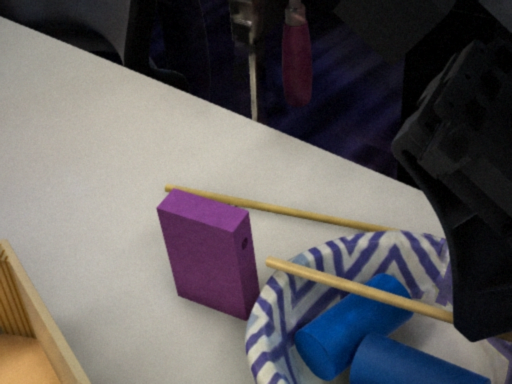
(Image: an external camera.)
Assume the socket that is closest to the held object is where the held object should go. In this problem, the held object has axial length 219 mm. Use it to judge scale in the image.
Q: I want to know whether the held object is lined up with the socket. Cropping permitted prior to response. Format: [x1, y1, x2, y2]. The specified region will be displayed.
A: [210, 190, 320, 300]
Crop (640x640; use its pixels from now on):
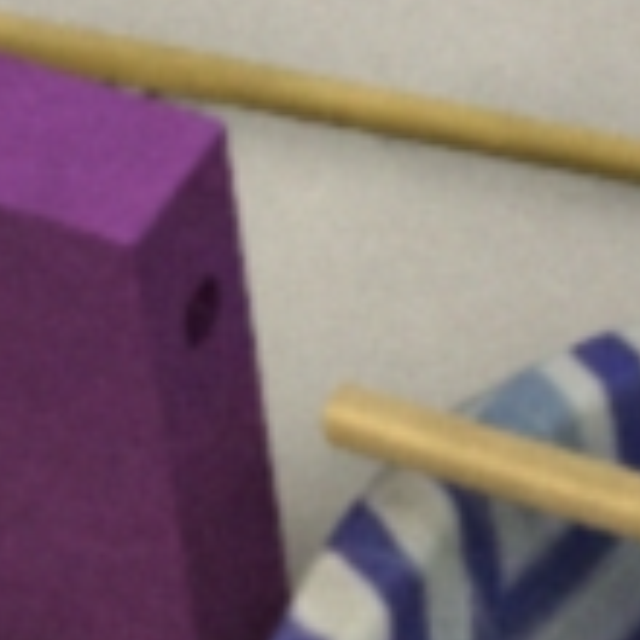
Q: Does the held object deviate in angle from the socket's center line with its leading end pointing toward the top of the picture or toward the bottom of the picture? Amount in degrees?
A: Down, 1°
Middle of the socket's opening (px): (202, 312)
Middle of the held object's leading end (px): (334, 412)
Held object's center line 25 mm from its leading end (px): (593, 492)
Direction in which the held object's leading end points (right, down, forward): [-0.89, -0.24, 0.40]
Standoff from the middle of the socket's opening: 15.5 mm
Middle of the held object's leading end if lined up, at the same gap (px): (355, 361)
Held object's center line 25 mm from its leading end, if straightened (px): (591, 497)
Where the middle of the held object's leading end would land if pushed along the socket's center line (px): (180, 361)
